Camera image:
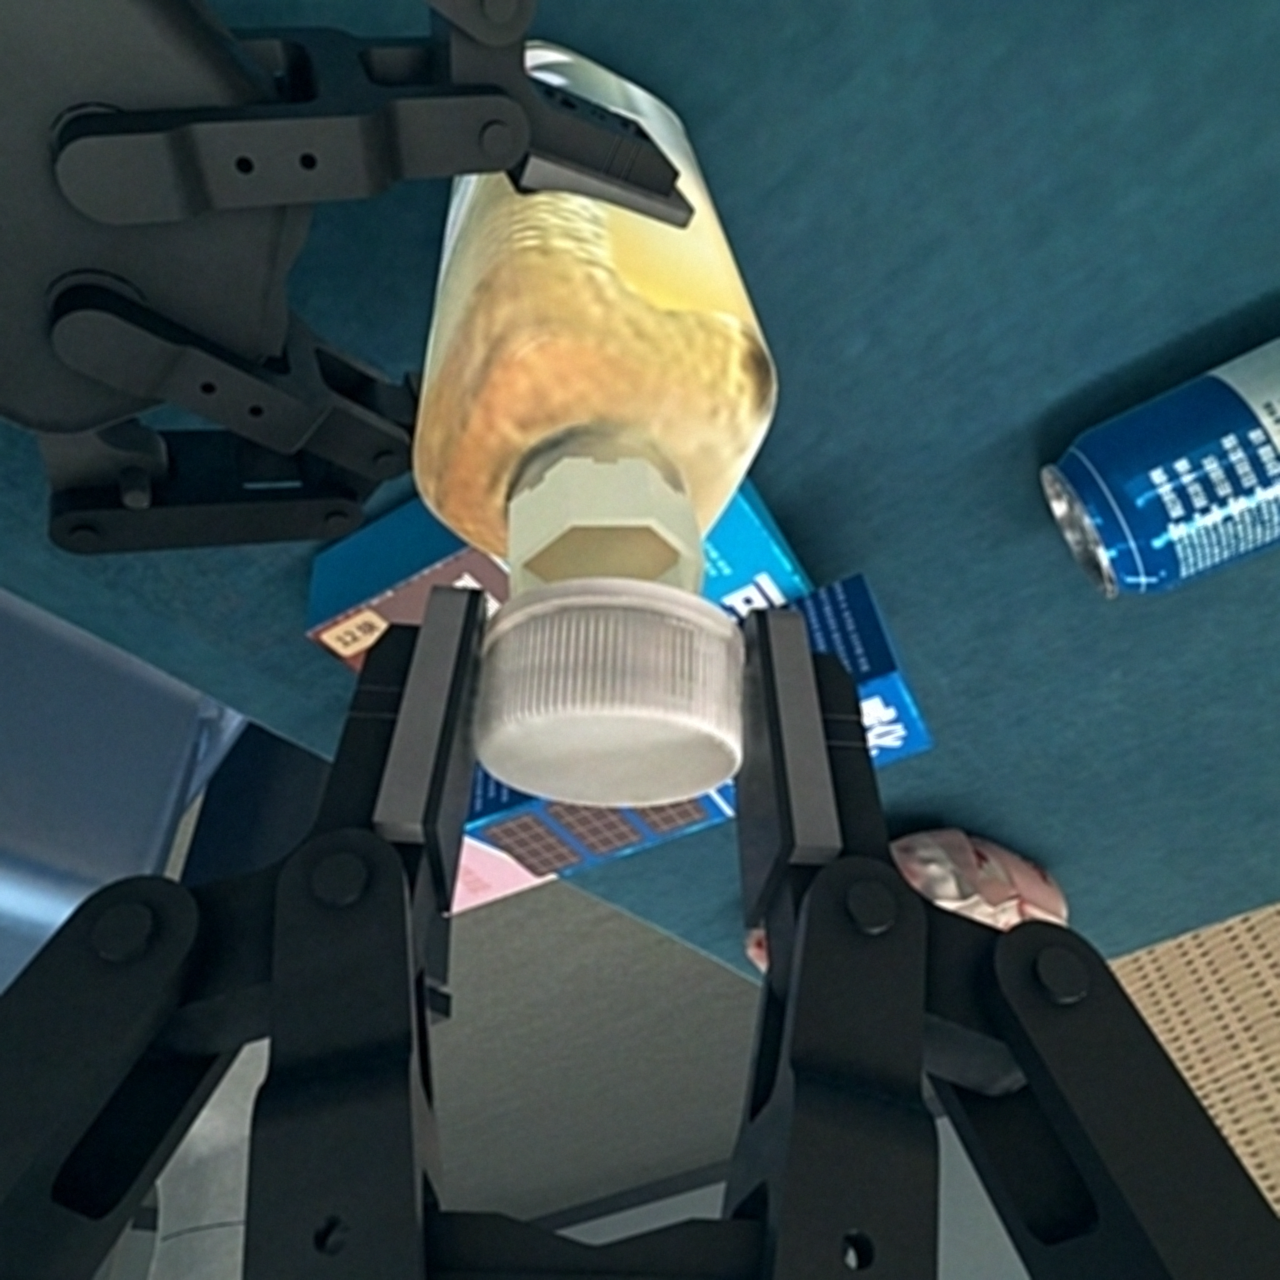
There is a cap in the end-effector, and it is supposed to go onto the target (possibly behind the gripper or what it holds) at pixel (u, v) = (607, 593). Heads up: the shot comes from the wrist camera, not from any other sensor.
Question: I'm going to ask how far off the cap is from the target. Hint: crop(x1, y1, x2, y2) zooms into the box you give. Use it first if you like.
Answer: crop(470, 380, 880, 790)
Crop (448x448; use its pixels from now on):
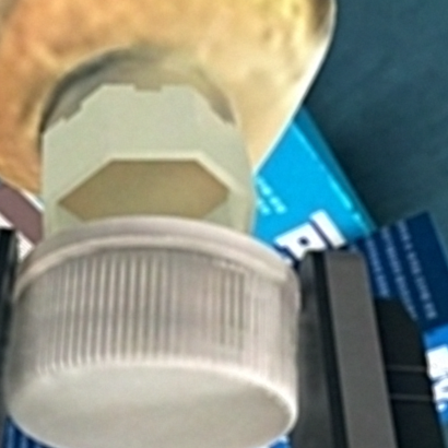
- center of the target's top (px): [150, 233]
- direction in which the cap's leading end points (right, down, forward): [0.02, -0.87, 0.49]
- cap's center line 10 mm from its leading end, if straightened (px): [163, 351]

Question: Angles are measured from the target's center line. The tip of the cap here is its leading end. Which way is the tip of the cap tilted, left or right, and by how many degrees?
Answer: Right, 7 degrees

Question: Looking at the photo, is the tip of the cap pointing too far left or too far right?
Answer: It's pointing too far right.
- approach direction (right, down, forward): [-0.10, -0.72, 0.69]

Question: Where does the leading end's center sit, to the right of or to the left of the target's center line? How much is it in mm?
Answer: 0 mm
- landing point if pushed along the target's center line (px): [150, 231]
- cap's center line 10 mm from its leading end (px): [153, 362]
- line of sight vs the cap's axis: 61°

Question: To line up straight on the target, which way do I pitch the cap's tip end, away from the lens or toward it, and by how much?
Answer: Away from the lens, 14°

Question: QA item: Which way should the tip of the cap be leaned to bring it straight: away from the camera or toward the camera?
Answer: The tip should be leaned 14° away from the camera.
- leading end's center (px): [156, 292]
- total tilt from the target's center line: 16°
